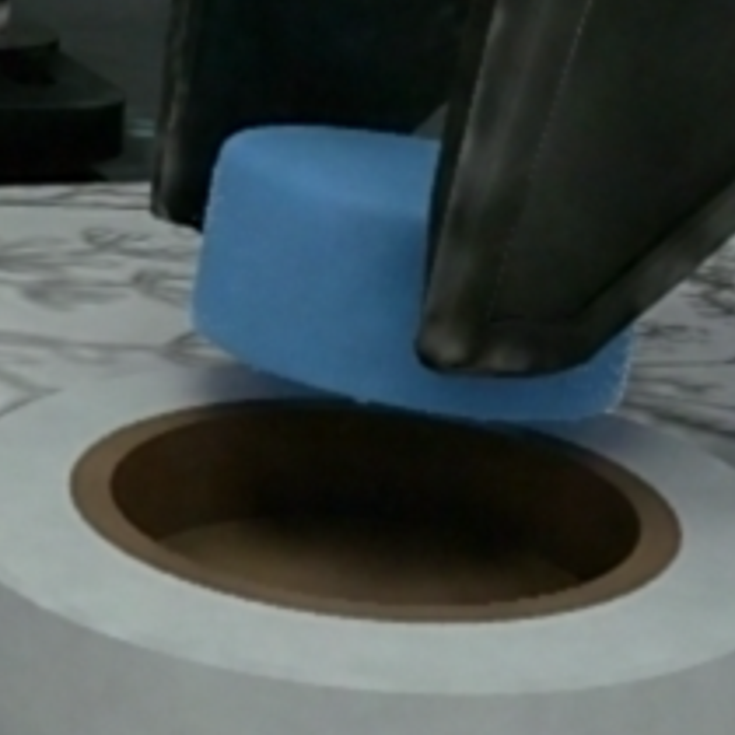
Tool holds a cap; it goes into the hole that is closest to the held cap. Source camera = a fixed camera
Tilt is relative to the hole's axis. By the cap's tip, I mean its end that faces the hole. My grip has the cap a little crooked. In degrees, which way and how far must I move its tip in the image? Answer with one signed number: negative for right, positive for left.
-5°
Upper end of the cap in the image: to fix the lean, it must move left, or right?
left
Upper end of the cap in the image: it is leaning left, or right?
right
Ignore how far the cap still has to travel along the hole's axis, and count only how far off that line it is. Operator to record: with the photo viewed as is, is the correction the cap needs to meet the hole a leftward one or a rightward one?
Leftward
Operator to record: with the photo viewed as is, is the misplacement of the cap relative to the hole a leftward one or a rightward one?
Rightward
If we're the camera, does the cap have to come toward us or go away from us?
toward us
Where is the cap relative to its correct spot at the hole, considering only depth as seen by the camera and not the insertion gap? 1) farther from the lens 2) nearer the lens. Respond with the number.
1
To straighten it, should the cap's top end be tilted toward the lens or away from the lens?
Toward the lens, 4 degrees.
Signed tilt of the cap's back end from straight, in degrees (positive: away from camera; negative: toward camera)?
+4°
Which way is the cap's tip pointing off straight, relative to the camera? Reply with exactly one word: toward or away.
toward
